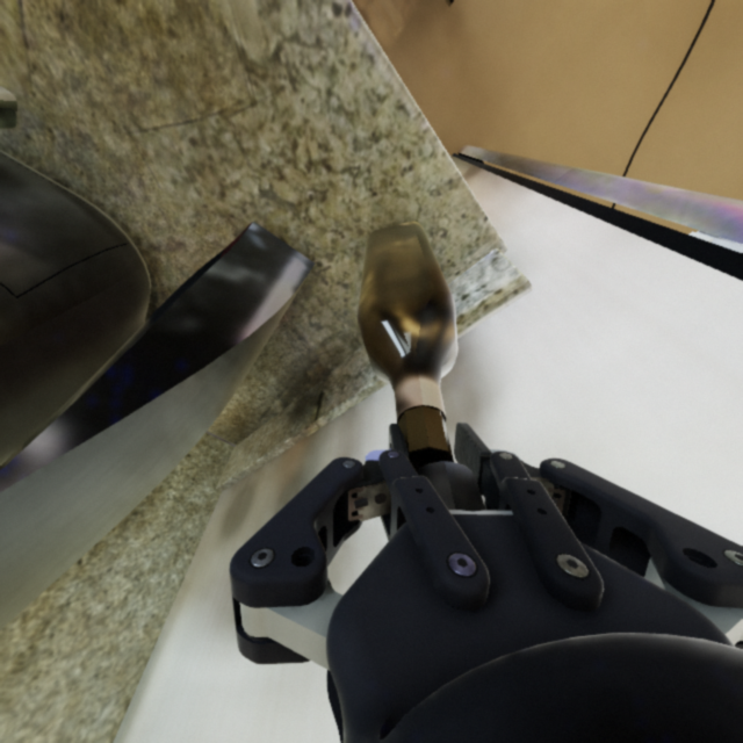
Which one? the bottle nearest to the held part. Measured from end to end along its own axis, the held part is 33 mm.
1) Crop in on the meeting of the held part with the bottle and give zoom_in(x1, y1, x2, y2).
zoom_in(360, 440, 490, 570)
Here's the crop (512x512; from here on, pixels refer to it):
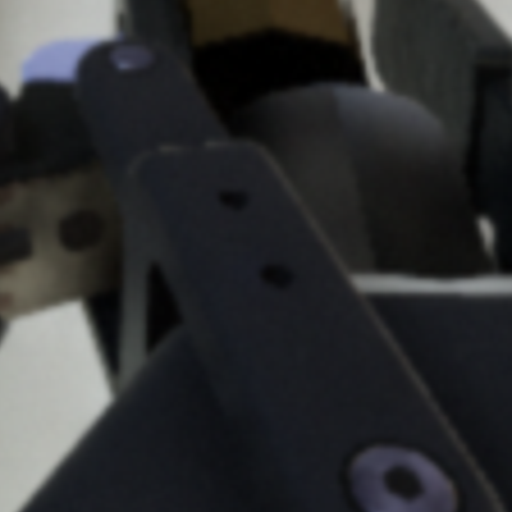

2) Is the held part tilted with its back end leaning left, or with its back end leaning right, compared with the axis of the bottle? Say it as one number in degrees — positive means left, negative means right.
-2

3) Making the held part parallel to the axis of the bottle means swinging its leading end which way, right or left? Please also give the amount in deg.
right, 2 degrees

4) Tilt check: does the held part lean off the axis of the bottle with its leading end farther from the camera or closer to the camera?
farther

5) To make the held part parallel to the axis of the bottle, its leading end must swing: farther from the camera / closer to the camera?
closer

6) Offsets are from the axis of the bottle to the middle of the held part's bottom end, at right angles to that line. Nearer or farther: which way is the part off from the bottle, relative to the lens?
Farther

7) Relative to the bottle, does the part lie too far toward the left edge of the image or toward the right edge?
It lies too far toward the right edge.

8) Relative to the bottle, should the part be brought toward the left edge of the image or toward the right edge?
It should be brought toward the left edge.

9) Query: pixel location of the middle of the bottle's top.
(265, 89)

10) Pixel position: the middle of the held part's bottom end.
(319, 160)

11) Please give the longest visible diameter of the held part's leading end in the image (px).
261 px

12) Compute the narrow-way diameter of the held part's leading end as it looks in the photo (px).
153 px

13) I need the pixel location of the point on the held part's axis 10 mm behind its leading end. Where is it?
(335, 239)

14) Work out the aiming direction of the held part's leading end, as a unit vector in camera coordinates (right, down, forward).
[0.01, -0.57, 0.82]

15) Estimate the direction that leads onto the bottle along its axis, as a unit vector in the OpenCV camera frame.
[0.02, -0.65, 0.76]

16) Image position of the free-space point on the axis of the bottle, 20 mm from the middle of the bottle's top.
(288, 249)

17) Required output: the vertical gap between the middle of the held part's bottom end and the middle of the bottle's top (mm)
8.1 mm

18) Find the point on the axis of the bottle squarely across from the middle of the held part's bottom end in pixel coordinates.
(273, 149)

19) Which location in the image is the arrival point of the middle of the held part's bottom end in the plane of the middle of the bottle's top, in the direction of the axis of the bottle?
(308, 100)
